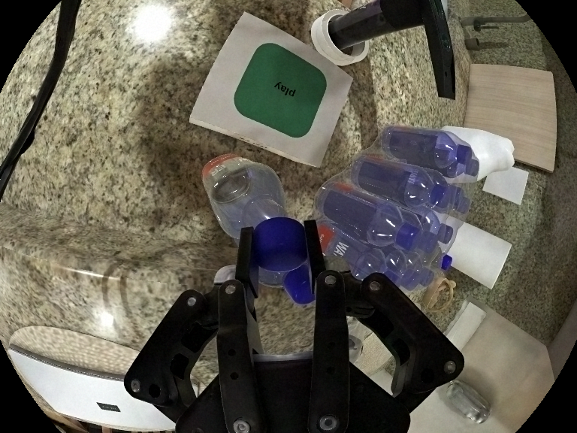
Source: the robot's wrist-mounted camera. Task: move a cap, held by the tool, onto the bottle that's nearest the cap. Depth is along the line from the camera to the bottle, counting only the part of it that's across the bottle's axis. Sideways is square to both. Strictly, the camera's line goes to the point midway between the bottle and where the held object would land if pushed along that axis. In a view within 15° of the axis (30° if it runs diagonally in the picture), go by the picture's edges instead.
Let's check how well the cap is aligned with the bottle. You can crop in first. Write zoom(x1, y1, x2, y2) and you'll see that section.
zoom(220, 180, 320, 280)
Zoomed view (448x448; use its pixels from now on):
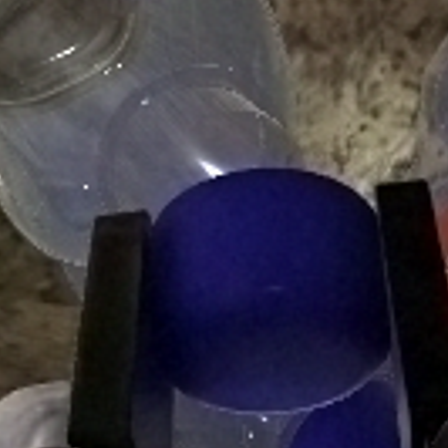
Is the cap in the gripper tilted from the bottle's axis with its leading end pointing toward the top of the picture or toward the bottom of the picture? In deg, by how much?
32° up
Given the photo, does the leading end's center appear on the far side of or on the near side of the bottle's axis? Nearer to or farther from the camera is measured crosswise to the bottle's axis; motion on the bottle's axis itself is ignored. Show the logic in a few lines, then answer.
Leading end at (265, 241), bottle at (228, 196)
Gap along the axis ≈ 11.4 mm
Pushed straight on, it lands at (233, 209)
Its miss has a component of 12.1 px to the far side
Scale that way ≈ 5.91 px/mm
Offset = 12.1 / 5.91 = 2.0 mm
Final answer: Far side
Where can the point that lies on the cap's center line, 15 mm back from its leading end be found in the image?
(271, 336)
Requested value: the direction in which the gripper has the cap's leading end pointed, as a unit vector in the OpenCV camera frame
[-0.08, -0.75, 0.65]
